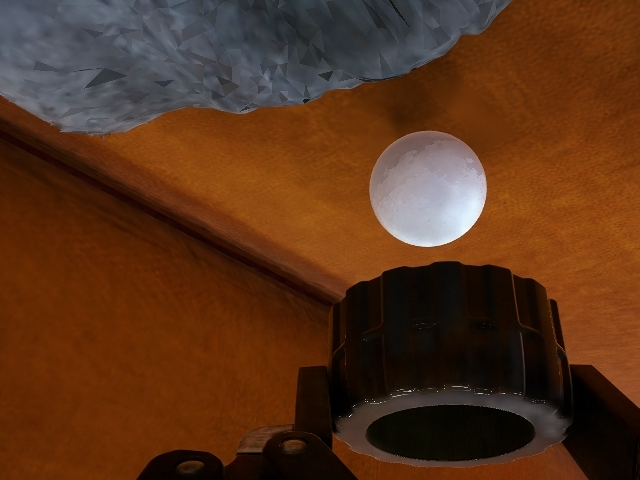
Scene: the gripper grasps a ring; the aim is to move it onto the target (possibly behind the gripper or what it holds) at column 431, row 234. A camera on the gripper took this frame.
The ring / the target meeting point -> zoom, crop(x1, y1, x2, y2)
crop(280, 150, 600, 470)
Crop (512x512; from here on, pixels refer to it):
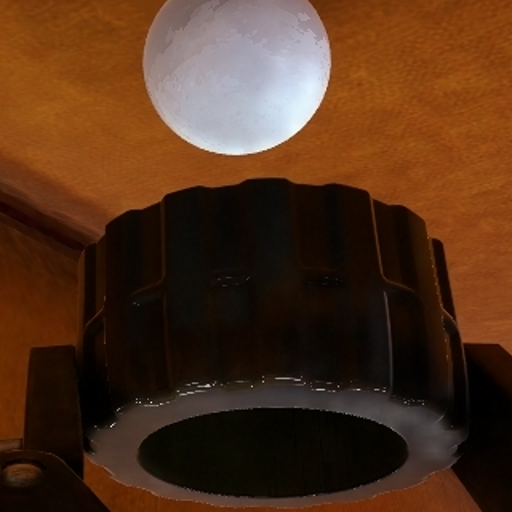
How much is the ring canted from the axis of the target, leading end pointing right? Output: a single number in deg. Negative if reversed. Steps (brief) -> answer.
Leading end at [255, 274]
30 mm back along its center line: [269, 446]
If it were straight, that would be at [270, 447]
The difference has a component of 1.6 px left
At about 6.6 px/mm, that's 1.6 / 6.6 = 0.2 mm
Its rear end leans asin(0.2 / 30) = 0° that way
So: 0
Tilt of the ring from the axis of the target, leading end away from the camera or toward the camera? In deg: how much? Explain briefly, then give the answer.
Leading end at [255, 274]
30 mm back along its center line: [269, 446]
If it were straight, that would be at [270, 447]
The difference has a component of 0.6 px toward the camera
At about 2.18 px/mm, that's 0.6 / 2.18 = 0.3 mm
Its rear end leans asin(0.3 / 30) = 1° that way, so its leading end points away from the camera
So: away, 1 degree
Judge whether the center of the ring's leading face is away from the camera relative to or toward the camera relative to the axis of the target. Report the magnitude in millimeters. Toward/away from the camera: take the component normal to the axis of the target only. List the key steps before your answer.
Leading end at [255, 274], target at [241, 135]
Gap along the axis ≈ 31.4 mm
Pushed straight on, it lands at [243, 127]
Its miss has a component of 8.0 px toward the camera
Scale that way ≈ 3.08 px/mm
Offset = 8.0 / 3.08 = 2.6 mm
So: toward, 2.6 mm
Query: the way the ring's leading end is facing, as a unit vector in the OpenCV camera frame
[0.05, -0.81, 0.59]
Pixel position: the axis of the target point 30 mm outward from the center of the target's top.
[253, 274]
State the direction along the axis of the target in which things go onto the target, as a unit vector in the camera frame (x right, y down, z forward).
[0.04, -0.81, 0.58]
